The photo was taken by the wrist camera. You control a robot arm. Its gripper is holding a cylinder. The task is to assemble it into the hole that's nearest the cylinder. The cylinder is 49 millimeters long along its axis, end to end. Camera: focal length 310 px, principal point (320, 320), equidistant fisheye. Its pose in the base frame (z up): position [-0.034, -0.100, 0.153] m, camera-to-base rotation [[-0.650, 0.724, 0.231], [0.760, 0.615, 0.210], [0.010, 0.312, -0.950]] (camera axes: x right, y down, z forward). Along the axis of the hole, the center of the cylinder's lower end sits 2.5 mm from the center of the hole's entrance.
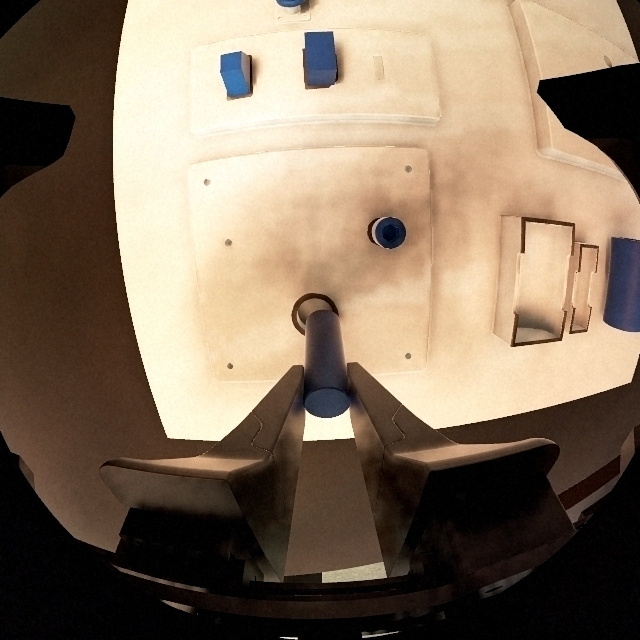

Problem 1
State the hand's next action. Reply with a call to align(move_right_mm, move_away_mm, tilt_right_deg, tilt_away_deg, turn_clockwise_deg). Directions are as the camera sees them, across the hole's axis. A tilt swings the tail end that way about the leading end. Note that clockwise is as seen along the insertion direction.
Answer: align(-3.7, -3.0, 0, -15, 0)

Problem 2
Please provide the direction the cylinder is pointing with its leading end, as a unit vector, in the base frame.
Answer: [-0.19, -0.17, -0.97]

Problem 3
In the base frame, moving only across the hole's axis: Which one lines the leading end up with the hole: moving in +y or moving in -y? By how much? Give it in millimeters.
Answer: -y, 4.7 mm

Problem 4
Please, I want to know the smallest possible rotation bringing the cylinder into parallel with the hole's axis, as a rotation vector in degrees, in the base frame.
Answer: [10, -11, 0]

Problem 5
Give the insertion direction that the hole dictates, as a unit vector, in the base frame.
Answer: [0.00, 0.00, -1.00]
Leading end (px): (323, 323)
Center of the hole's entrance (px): (315, 316)
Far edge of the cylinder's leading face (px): (323, 338)
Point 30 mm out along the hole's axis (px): (314, 340)
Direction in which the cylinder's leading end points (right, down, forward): [-0.02, -0.54, 0.84]
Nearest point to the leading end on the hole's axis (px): (315, 317)
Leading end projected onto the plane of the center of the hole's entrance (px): (323, 322)
